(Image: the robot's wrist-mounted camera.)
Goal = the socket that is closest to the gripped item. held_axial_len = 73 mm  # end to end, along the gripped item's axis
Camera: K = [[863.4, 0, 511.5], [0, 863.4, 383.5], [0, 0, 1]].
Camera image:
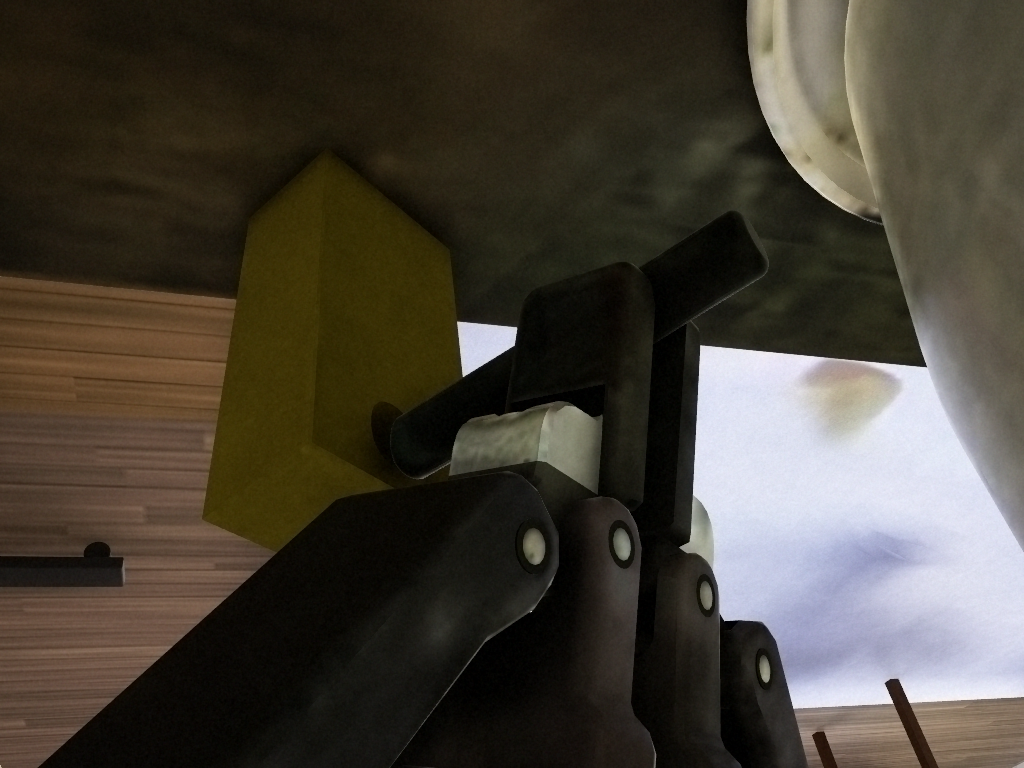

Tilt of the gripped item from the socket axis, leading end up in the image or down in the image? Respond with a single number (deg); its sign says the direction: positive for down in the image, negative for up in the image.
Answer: -2
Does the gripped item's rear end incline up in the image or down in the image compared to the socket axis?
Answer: down
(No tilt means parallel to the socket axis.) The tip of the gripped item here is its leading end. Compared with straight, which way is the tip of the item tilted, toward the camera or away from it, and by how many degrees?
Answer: Away from the camera, 2°
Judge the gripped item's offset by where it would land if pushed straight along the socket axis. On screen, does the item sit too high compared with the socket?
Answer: No
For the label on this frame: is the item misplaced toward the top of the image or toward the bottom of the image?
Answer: Bottom
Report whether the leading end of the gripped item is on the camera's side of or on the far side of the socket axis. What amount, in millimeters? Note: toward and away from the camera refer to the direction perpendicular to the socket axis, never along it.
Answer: 6.6 mm to the camera's side
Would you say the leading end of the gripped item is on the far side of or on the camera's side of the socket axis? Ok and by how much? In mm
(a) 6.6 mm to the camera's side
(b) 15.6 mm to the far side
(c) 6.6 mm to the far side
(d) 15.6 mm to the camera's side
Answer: a
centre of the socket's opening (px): (395, 436)
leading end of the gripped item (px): (404, 451)
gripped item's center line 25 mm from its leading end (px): (508, 388)
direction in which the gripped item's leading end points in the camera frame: [-0.77, 0.47, 0.44]
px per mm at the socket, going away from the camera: 2.8
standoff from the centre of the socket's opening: 3.9 mm
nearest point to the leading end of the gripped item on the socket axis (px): (410, 426)
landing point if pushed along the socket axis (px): (389, 461)
